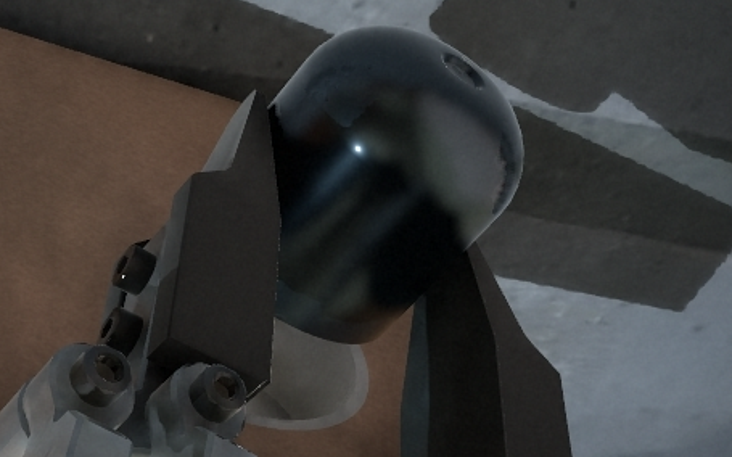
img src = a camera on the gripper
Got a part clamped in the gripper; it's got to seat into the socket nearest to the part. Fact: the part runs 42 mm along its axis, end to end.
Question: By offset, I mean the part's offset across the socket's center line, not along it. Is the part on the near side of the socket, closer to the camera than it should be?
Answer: No
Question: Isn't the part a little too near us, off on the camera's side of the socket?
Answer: No
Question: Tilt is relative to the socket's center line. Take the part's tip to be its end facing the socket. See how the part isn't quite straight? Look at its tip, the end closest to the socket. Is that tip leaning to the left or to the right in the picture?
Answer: Left
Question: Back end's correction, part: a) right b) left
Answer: b
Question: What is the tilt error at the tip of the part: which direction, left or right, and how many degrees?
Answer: Left, 12°
